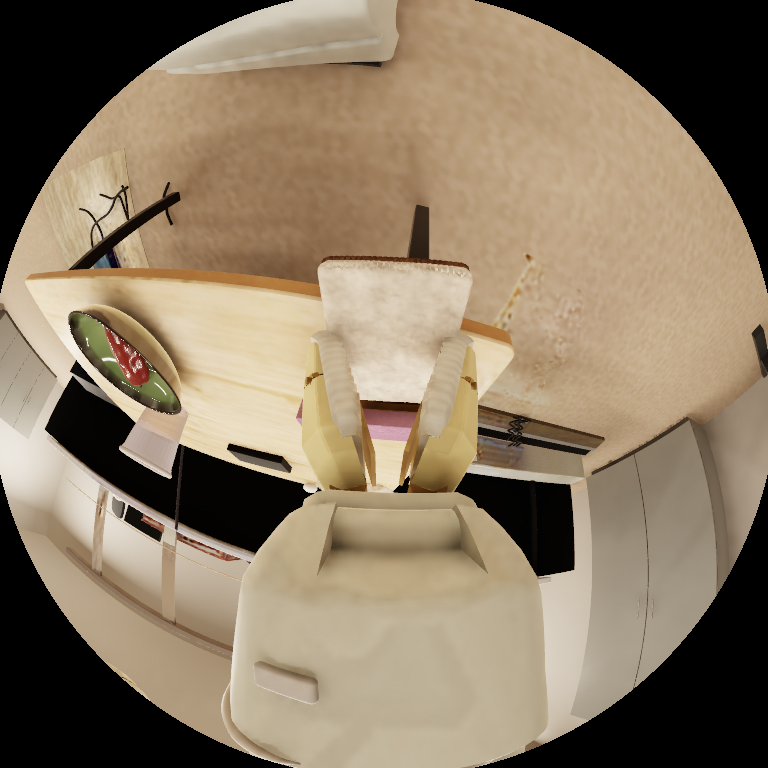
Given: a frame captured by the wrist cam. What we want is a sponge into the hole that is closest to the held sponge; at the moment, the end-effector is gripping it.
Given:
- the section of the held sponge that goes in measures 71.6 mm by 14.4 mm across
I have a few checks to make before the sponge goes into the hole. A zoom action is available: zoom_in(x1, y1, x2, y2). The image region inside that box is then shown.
zoom_in(300, 240, 510, 450)
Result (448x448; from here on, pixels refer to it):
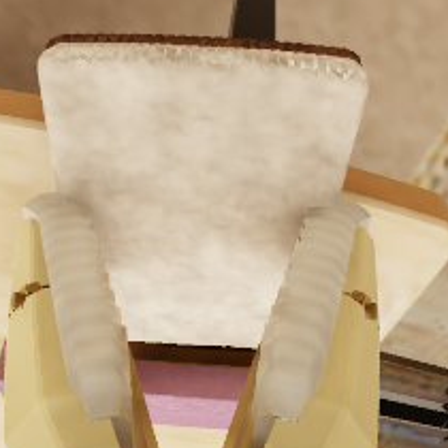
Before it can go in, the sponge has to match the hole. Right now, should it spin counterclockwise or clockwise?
clockwise
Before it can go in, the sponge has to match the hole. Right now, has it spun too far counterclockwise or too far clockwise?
counterclockwise
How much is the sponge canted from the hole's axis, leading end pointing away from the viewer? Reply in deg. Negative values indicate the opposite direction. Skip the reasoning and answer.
1.1
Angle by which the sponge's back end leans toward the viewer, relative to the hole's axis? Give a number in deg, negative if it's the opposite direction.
1.1
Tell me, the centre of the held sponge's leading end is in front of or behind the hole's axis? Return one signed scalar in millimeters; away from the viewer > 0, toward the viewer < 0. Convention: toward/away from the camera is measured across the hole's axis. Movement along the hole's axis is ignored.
0
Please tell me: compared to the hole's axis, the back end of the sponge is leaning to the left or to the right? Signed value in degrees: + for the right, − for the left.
7.3
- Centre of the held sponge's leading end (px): [190, 331]
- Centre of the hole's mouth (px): [192, 343]
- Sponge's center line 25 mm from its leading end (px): [192, 285]
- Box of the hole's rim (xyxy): [88, 319, 297, 369]
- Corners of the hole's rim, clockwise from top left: [98, 319], [297, 329], [296, 369], [88, 356]
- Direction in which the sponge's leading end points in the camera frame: [-0.01, 0.60, 0.80]
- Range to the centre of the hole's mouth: 20.5 cm
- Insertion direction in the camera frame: [0.12, 0.60, 0.79]
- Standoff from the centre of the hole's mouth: 8 mm
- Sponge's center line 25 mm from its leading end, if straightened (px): [181, 285]
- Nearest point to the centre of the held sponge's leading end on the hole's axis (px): [190, 330]
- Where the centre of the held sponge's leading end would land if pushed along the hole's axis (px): [192, 343]
